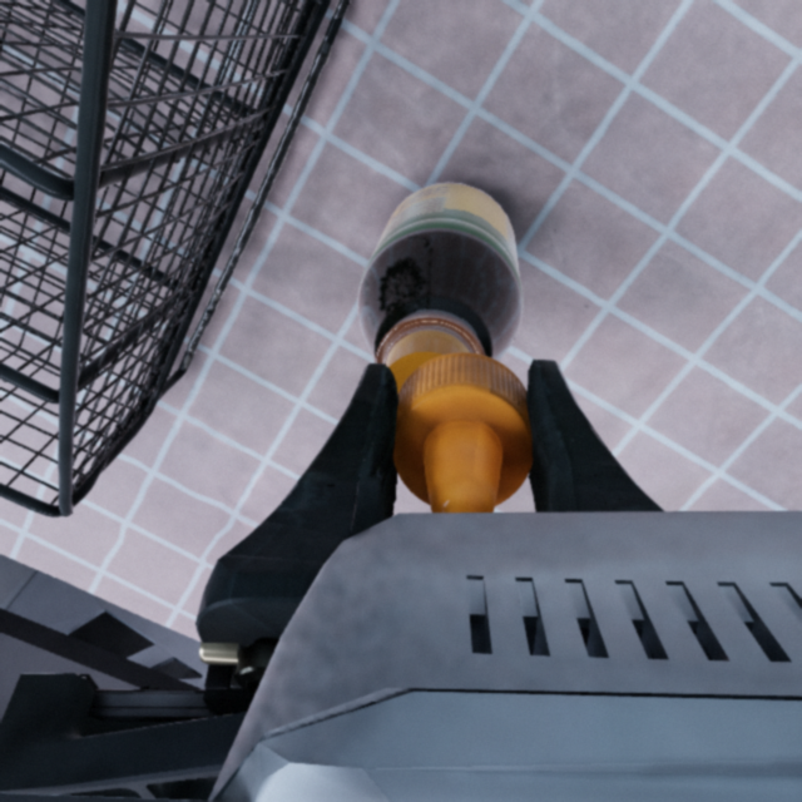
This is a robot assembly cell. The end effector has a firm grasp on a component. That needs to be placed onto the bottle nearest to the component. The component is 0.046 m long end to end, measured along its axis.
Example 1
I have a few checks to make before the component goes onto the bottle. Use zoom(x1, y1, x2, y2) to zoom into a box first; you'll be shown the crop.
zoom(270, 250, 650, 630)
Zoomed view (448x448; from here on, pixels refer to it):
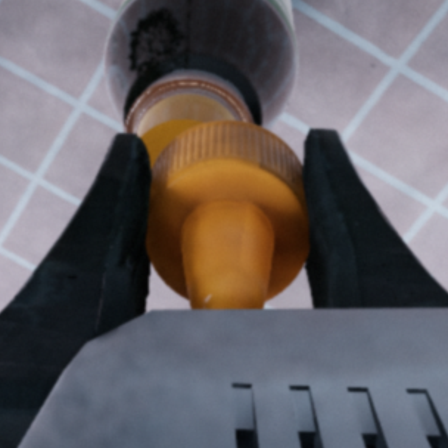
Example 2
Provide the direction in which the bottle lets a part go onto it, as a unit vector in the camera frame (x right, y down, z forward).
[0.09, -0.44, 0.89]
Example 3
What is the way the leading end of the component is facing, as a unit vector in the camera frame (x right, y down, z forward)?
[0.08, -0.37, 0.92]
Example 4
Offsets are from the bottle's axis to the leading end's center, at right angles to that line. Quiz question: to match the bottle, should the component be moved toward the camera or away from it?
Away from it
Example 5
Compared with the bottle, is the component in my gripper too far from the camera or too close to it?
It's too close to the camera.
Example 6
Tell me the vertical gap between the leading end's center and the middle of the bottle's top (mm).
20.3 mm
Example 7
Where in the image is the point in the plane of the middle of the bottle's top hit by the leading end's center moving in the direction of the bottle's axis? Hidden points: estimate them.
(229, 152)
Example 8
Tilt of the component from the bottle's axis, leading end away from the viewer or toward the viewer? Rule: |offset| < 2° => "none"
away
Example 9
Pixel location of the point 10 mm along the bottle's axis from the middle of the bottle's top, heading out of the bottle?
(181, 193)
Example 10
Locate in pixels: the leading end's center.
(227, 195)
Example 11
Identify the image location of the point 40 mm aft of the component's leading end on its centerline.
(225, 295)
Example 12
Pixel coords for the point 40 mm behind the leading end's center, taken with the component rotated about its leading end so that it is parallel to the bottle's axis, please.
(221, 311)
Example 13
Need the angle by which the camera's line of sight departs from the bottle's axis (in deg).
26°
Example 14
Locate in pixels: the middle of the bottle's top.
(184, 172)
